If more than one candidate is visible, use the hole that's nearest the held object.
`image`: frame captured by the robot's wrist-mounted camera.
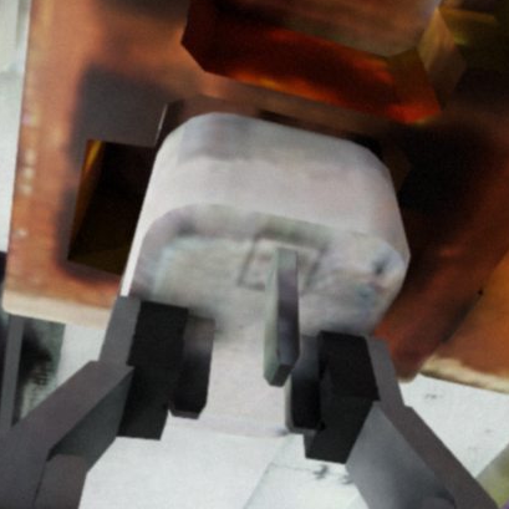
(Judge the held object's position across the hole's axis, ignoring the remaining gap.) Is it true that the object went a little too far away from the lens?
No
